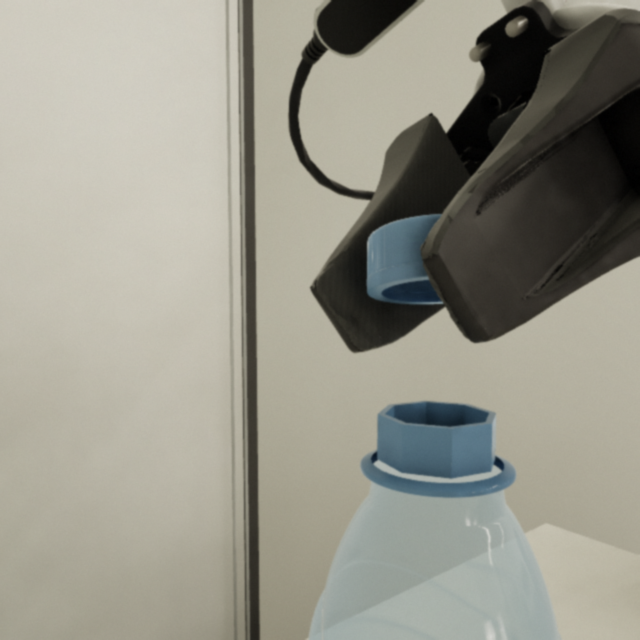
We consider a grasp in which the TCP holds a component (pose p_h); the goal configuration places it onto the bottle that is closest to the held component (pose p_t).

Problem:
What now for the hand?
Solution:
Swing the component's top 3.2 degrees right and 13.6 degrees closer to the camera, pivoting on its lower end. Move the component 7.8 mm closer to the camera. Then guide it straight on.
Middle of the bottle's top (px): [436, 413]
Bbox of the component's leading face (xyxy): [367, 274, 510, 304]
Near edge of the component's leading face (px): [436, 275]
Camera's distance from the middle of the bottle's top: 13.5 cm
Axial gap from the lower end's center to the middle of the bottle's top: 25.8 mm
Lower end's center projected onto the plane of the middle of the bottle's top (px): [435, 405]
